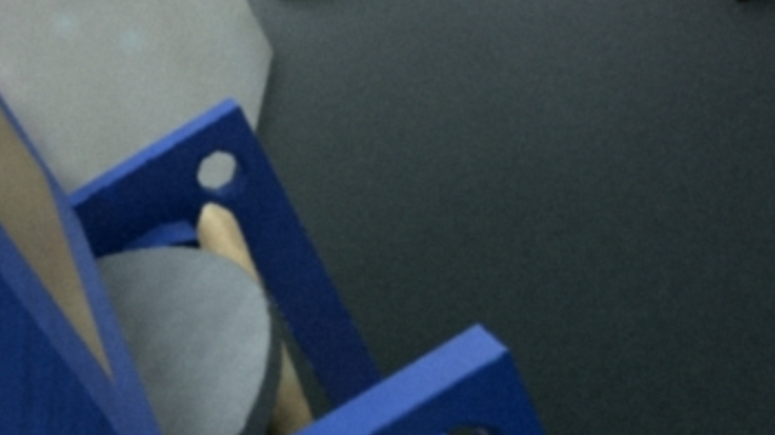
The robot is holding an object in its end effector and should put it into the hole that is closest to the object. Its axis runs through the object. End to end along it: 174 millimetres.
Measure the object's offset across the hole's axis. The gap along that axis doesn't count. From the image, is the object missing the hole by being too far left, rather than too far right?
Yes

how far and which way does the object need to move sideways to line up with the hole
6.3 mm right

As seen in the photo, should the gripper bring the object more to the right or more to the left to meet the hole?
It should bring it more to the right.

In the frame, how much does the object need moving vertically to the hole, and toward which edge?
1.9 mm, toward the top edge

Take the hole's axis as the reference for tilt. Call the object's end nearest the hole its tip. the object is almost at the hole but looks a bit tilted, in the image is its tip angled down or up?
its tip is angled up.

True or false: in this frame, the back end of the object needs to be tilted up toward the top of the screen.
True

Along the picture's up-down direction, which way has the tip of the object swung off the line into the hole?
Upward
